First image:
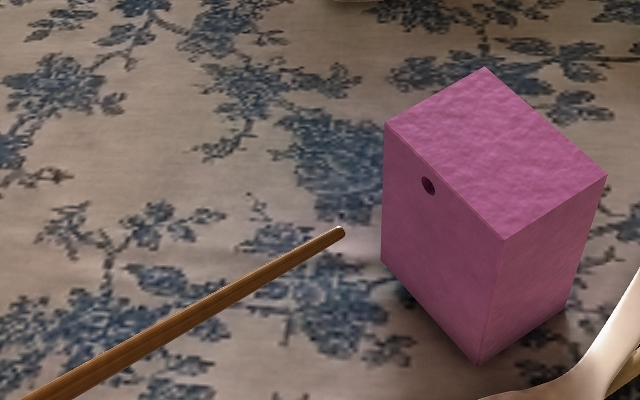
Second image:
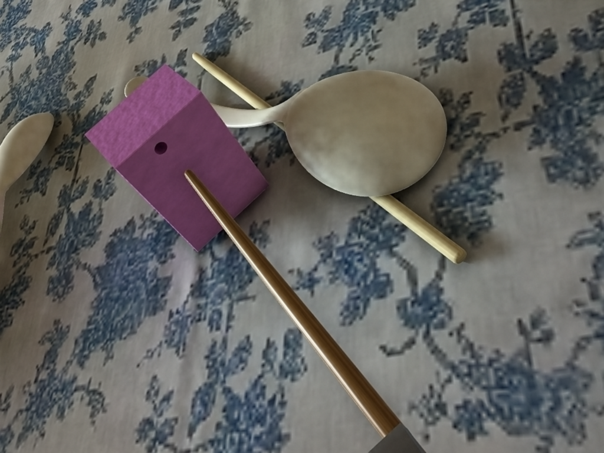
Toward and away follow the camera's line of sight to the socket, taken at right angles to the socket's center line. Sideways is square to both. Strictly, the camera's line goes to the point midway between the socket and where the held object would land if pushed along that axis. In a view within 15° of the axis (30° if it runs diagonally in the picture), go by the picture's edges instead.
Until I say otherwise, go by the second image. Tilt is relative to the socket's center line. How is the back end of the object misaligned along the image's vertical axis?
Tilted down
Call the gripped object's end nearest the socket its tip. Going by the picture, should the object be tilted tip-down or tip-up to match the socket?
tip-down
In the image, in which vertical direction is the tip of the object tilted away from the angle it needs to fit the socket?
Up
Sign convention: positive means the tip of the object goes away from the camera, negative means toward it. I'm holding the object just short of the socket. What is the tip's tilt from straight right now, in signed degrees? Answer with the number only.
-6
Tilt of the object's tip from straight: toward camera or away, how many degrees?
Toward, 6°
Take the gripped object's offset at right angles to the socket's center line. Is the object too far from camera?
No
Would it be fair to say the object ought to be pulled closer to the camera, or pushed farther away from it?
pushed
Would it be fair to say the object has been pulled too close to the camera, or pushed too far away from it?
pulled
